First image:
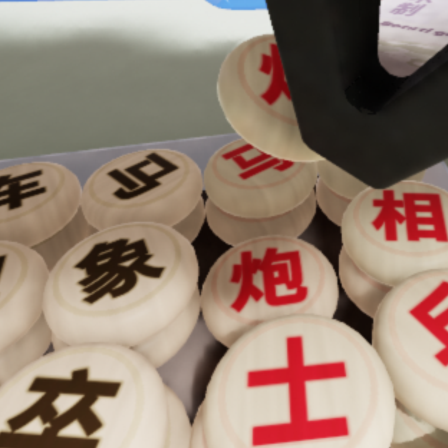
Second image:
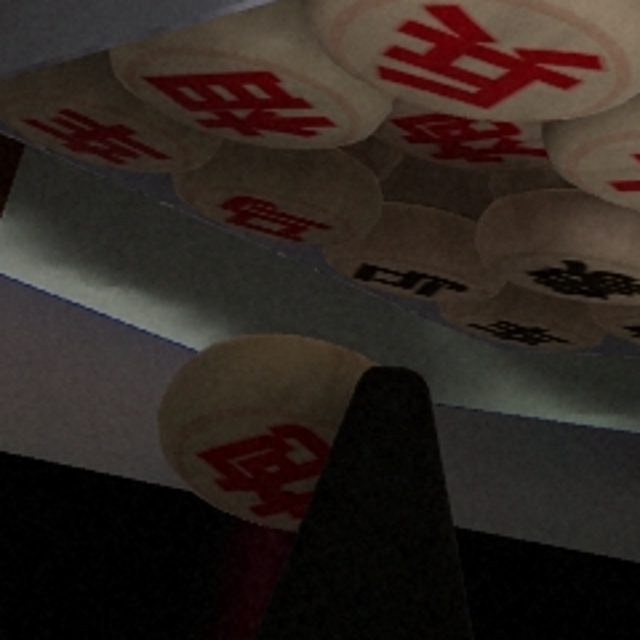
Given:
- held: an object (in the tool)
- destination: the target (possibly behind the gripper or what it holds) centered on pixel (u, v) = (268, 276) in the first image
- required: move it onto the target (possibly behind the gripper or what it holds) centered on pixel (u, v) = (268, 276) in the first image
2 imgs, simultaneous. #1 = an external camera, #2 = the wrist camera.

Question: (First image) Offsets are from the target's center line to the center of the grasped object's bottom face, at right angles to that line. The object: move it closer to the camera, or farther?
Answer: Closer

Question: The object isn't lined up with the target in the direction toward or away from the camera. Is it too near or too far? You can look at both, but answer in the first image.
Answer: Too far

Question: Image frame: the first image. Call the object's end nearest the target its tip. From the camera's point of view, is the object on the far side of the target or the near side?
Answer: The far side

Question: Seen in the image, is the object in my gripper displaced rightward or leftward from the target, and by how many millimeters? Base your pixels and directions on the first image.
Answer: Rightward, 7 mm

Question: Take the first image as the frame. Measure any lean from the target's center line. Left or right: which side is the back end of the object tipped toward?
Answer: Right

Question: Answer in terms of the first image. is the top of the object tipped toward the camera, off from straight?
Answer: yes

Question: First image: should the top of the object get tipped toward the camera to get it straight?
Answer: no
